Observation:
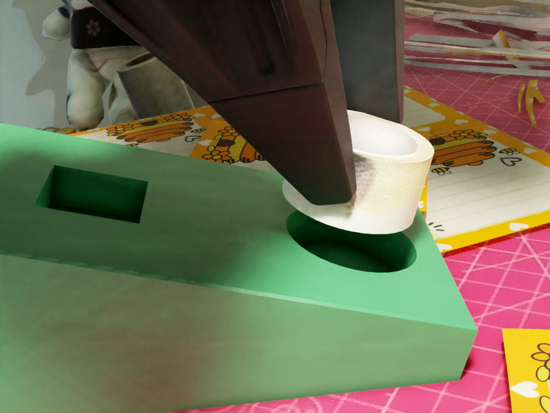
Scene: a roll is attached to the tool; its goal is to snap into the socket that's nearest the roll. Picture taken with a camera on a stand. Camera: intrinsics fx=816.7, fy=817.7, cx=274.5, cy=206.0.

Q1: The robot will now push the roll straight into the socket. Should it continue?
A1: No. Shift the roll 3 mm right. Then slide it straight in.

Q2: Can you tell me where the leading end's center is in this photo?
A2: [347, 201]

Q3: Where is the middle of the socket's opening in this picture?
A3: [351, 237]

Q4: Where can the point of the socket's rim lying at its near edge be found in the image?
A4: [343, 267]

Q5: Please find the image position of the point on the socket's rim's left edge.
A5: [286, 218]

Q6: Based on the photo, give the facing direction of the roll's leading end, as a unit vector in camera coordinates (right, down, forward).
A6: [-0.20, 0.89, 0.41]

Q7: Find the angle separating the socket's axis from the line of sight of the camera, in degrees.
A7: 65 degrees

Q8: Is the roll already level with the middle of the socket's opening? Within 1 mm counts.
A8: no

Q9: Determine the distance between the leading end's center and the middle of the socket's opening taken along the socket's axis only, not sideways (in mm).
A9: 10 mm

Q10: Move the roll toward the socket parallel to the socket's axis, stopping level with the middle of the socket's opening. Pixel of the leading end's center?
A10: [338, 234]

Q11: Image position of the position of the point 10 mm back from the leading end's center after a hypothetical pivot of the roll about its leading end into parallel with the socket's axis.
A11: [357, 166]
